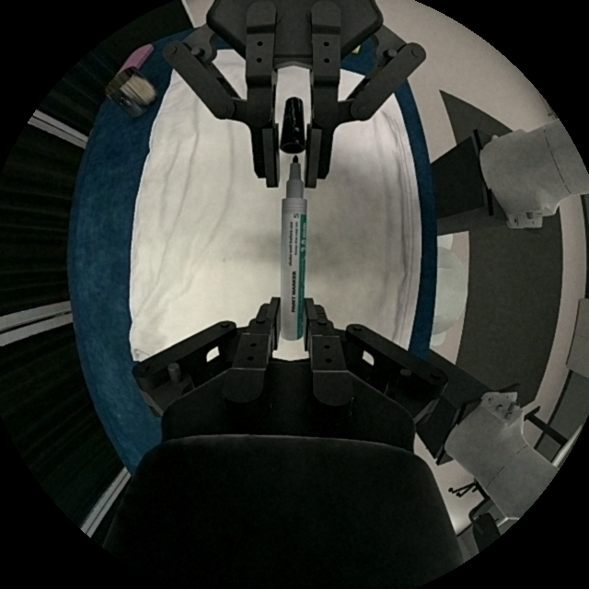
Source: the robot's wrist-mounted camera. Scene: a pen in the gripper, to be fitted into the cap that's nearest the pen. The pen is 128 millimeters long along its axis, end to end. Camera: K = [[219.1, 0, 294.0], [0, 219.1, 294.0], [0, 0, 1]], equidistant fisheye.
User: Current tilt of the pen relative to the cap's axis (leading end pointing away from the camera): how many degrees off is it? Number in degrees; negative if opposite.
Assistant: -9

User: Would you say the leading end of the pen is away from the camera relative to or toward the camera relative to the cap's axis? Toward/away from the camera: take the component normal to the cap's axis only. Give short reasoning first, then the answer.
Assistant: Leading end at (295, 155), cap at (292, 148)
Gap along the axis ≈ 1.1 mm
Pushed straight in, it lands at (295, 153)
Its miss has a component of 5.5 px away from the camera
Scale that way ≈ 0.73 px/mm
Offset = 5.5 / 0.73 = 7.5 mm
Answer: away
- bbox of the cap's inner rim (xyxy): [283, 143, 301, 152]
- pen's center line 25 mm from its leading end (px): (294, 190)
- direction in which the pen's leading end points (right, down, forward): [0.02, -0.96, -0.28]
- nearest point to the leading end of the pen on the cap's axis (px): (292, 149)
